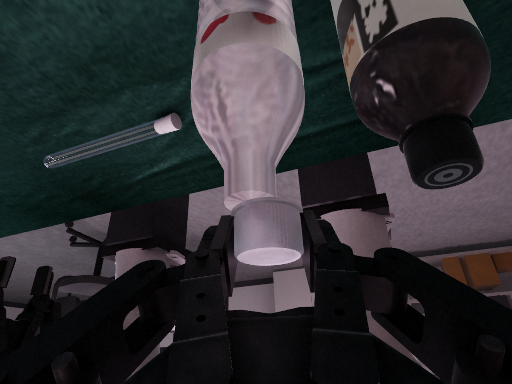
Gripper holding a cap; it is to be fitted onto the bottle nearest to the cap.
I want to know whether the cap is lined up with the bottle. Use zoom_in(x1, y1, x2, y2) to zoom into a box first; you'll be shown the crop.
zoom_in(210, 150, 380, 320)
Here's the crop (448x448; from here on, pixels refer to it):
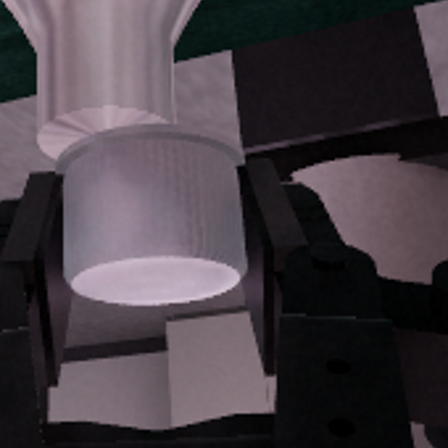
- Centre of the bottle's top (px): (107, 140)
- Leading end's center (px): (149, 165)
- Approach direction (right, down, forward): [-0.03, -0.88, 0.47]
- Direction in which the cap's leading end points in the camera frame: [-0.03, -0.88, 0.46]
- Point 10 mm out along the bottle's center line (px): (108, 190)
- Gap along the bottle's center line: 5.5 mm
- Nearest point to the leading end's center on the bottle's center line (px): (107, 167)
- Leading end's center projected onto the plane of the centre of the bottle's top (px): (148, 138)
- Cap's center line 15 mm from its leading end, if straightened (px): (153, 243)
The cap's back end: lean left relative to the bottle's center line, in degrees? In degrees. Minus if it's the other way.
0
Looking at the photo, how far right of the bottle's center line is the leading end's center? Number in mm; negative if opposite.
7.8
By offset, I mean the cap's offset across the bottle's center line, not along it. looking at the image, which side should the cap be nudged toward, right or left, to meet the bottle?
left
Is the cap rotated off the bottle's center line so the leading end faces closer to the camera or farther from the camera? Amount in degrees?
0°
